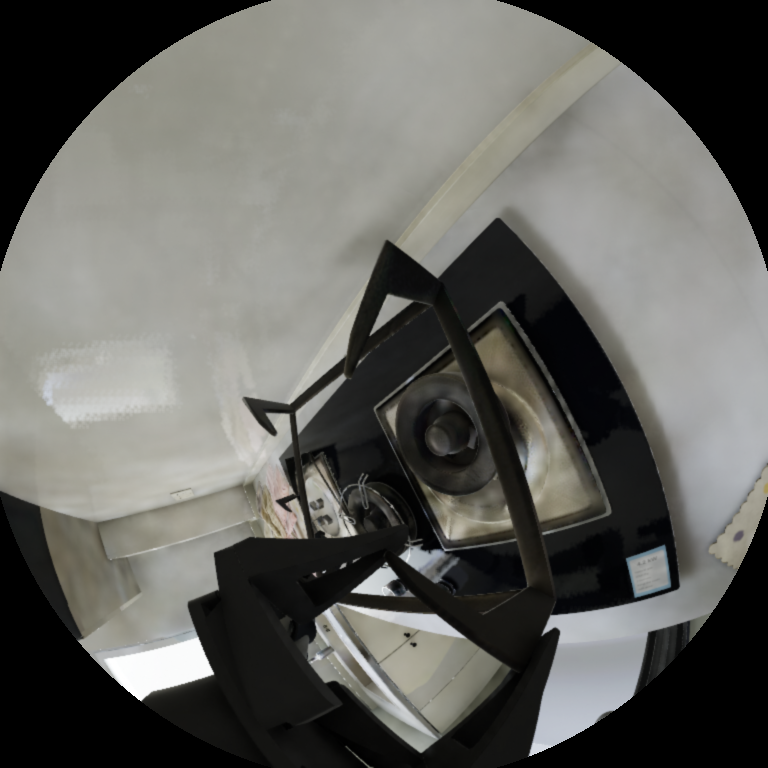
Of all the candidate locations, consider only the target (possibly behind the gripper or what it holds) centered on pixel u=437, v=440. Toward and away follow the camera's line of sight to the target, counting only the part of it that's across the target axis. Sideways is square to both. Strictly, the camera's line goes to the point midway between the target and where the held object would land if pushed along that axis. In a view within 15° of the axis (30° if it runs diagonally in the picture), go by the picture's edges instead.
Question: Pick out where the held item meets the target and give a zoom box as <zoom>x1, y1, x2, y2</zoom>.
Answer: <zoom>180, 200, 640, 660</zoom>
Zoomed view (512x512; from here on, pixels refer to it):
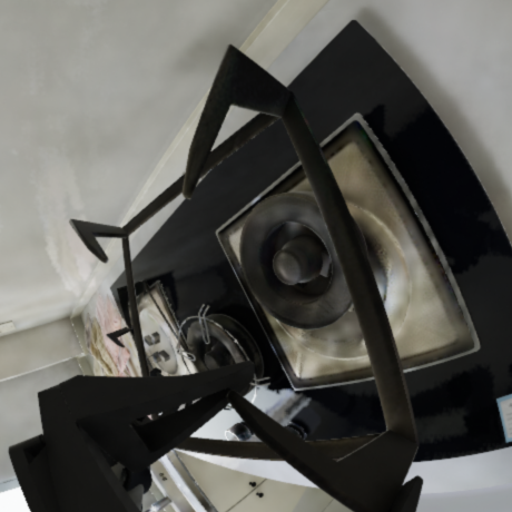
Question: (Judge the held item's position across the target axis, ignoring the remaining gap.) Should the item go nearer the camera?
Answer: Yes
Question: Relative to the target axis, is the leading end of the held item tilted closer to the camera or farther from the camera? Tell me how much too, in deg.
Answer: farther, 12 degrees
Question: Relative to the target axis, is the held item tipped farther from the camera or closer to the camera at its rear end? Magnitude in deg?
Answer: closer, 12 degrees
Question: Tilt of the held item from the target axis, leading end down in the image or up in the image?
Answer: down
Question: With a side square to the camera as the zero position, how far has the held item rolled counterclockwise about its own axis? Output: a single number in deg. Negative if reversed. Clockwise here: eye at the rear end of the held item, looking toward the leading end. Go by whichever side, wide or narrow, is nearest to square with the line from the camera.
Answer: +11
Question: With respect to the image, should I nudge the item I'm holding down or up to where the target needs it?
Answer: up
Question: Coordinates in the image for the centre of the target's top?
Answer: [286, 267]
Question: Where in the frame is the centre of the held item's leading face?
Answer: [213, 308]
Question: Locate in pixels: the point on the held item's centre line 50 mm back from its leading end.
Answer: [151, 312]
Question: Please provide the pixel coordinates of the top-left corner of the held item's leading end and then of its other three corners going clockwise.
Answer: [121, 228], [291, 89], [420, 448], [159, 445]
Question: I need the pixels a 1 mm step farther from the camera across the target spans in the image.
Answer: 0.9
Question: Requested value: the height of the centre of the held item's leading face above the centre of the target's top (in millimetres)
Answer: 80.8 mm
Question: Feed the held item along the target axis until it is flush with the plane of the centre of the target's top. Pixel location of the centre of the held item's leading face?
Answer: [282, 273]
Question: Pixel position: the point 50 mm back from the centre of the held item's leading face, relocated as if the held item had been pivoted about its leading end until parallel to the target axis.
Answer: [151, 336]
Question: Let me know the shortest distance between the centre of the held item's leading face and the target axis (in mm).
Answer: 7.0 mm
